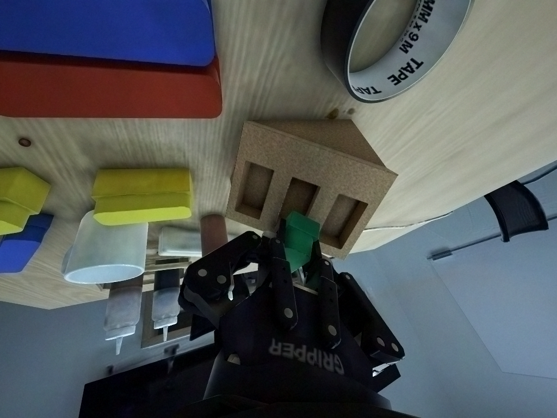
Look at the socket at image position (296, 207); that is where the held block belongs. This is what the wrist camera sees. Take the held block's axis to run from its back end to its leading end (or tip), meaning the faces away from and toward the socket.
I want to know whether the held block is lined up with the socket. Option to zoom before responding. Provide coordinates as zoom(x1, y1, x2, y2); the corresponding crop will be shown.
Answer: zoom(240, 150, 390, 300)
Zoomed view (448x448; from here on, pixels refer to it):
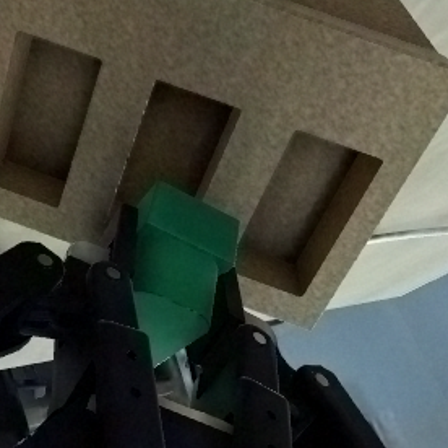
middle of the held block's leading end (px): x=157, y=244
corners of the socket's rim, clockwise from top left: x=154, y=78, x=242, y=109, x=179, y=253, x=103, y=225
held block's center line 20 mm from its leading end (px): x=146, y=290
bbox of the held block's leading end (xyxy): [88, 178, 242, 295]
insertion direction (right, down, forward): [0.17, -0.41, 0.89]
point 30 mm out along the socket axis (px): x=160, y=209
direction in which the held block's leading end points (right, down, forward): [0.24, -0.71, 0.66]
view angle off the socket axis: 24 degrees
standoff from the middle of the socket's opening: 14 mm
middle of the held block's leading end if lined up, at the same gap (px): x=164, y=188
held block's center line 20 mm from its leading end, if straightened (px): x=151, y=275
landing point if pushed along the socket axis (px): x=161, y=225
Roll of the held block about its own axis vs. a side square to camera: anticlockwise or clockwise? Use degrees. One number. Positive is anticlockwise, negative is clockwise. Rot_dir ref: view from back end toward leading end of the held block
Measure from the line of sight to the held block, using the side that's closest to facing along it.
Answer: -19
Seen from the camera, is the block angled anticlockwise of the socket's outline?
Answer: No
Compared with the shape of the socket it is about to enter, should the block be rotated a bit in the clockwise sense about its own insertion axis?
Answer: No
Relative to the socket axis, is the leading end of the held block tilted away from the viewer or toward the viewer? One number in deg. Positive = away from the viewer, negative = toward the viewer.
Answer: -22
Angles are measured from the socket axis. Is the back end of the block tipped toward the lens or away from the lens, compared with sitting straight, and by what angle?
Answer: Away from the lens, 22°
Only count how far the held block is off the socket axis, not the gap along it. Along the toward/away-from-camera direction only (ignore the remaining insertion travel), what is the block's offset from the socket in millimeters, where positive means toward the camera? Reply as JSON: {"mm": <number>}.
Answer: {"mm": -23}
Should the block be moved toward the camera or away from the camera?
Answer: toward the camera
